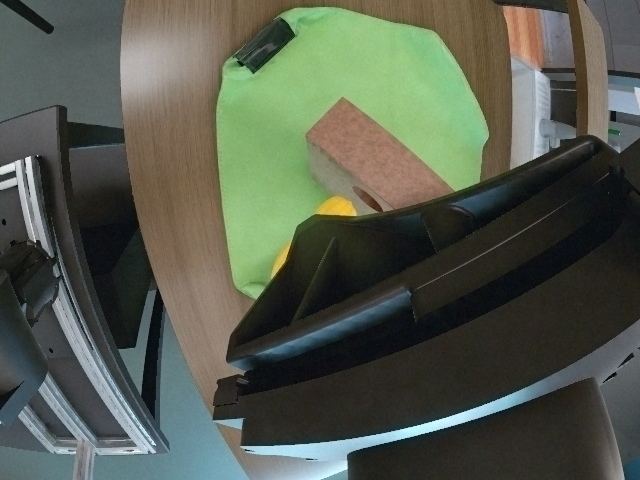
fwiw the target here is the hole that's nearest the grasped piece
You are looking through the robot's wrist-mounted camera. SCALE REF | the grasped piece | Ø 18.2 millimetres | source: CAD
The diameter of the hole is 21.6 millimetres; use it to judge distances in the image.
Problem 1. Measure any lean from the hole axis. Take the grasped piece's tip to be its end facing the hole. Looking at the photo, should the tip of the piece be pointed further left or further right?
It should be pointed further left.
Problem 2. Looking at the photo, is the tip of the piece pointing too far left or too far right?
It's pointing too far right.
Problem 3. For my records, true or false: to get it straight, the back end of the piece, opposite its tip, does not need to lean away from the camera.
True
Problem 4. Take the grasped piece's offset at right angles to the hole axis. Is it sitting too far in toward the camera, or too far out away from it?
Too far in toward the camera
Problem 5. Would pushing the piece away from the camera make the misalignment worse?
No
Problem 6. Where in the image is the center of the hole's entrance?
[367, 199]
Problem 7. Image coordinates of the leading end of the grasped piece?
[350, 201]
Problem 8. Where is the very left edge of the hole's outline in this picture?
[352, 186]
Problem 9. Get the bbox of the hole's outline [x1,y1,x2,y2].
[352, 185, 383, 212]
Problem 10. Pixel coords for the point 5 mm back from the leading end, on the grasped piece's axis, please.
[343, 208]
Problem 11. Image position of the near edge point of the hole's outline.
[371, 196]
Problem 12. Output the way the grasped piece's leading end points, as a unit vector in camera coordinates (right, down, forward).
[0.69, -0.72, -0.06]
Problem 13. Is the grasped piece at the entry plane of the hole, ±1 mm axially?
no
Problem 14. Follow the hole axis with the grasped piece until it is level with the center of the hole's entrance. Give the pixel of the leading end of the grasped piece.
[362, 187]
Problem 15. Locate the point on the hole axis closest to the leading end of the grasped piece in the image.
[356, 211]
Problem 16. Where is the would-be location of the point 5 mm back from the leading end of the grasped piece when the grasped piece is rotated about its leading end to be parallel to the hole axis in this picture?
[344, 208]
